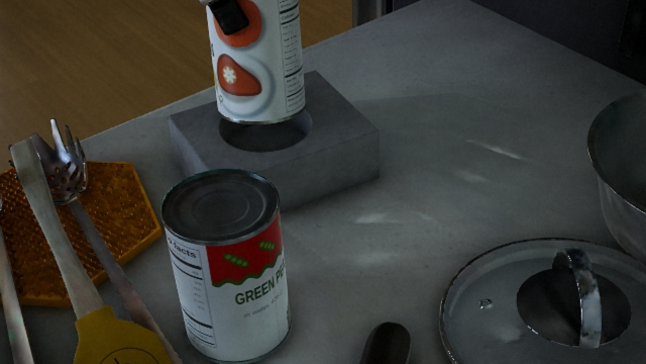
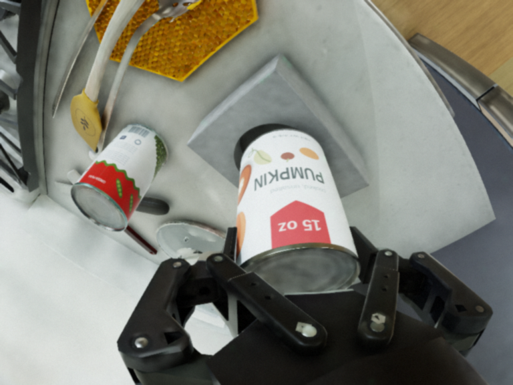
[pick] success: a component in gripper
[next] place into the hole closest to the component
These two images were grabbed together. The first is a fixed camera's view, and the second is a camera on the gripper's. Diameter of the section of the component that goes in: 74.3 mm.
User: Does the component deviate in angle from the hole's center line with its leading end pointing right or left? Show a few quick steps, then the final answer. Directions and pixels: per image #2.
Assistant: Leading end at (282, 165)
50 mm back along its center line: (288, 206)
If it were straight, that would be at (276, 208)
The difference has a component of 11.6 px right
At about 1.37 px/mm, that's 11.6 / 1.37 = 8.5 mm
Its tail end leans asin(8.5 / 50) = 10° that way, so its leading end points left
Answer: Left

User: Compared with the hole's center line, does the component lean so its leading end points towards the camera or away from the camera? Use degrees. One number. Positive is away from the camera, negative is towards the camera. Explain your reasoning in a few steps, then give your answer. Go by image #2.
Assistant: Leading end at (282, 165)
50 mm back along its center line: (288, 206)
If it were straight, that would be at (276, 208)
The difference has a component of 3.1 px towards the camera
At about 0.9 px/mm, that's 3.1 / 0.9 = 3.4 mm
Its tail end leans asin(3.4 / 50) = 4° that way, so its leading end points away from the camera
Answer: 4

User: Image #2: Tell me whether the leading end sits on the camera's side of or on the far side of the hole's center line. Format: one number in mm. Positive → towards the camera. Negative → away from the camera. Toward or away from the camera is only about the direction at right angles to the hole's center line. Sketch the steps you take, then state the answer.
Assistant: Image #2: leading end at (282, 165), hole at (275, 160)
Image #1: leading end at (261, 108), hole at (265, 124)
Let g be the gap along the axis, d the offset away from image #2's camera, and s the offset to the right in image #2
s ≈ 7.0 mm
In image #2 it looks 2.7 mm out along the axis: 0.63 g + 0.78 d - 0.02 s = 2.7
In image #1 it looks 13.7 mm out along the axis: 0.83 g - 0.24 d + 0.5 s = 13.7
Solving: g = 10.8 mm, d = -5.1 mm
Answer: 5.1
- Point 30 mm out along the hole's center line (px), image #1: (262, 93)
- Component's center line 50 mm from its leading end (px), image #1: (256, 51)
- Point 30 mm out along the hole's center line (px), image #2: (271, 182)
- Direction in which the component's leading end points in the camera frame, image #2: [-0.01, -0.68, 0.74]
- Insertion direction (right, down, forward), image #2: [0.17, -0.71, 0.69]
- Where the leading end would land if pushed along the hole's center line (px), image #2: (283, 157)
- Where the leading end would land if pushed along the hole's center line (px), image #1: (263, 119)

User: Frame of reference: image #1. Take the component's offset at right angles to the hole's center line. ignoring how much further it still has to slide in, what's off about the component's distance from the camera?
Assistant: it's too far

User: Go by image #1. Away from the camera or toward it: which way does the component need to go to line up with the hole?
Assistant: toward
